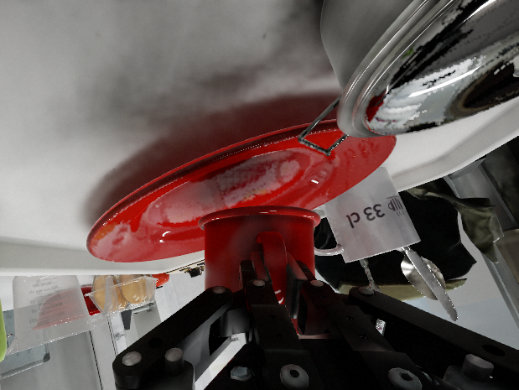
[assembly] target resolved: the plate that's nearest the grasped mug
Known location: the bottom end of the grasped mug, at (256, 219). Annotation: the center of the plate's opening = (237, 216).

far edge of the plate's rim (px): (247, 235)
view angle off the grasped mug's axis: 79°
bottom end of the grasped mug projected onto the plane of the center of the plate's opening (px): (250, 201)
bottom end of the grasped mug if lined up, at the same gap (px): (243, 231)
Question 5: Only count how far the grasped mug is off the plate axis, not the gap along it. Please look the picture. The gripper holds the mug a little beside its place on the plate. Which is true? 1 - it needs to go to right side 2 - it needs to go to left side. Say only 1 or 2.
2
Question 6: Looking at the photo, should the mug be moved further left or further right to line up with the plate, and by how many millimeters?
Further left, 14.0 mm
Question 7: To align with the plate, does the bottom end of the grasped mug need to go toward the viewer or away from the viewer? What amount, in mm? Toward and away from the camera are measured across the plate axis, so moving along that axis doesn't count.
Can't tell exactly from this view: probably between 19.0 mm away and 35.0 mm away. I'd look again from closer, or from another side.
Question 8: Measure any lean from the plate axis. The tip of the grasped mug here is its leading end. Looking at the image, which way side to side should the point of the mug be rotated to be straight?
Left
